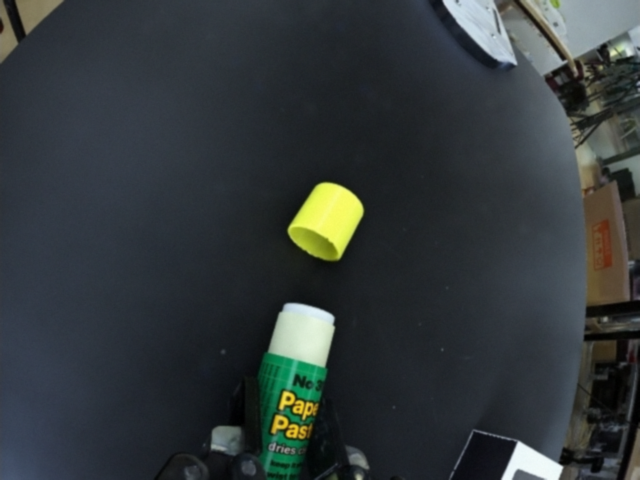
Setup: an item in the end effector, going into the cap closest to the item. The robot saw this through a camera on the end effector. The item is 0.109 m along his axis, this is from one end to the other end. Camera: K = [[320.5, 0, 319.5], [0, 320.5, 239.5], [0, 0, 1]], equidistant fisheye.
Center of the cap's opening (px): [313, 244]
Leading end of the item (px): [309, 311]
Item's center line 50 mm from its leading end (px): [281, 413]
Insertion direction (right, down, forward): [0.46, -0.79, 0.40]
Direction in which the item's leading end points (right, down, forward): [0.24, -0.88, 0.41]
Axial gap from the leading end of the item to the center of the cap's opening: 3.1 cm
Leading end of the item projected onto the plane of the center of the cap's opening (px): [338, 258]

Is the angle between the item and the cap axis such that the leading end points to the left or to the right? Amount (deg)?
Left, 14°

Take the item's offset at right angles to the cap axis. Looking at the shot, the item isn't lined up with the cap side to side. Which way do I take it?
Left

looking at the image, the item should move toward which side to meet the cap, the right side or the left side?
the left side
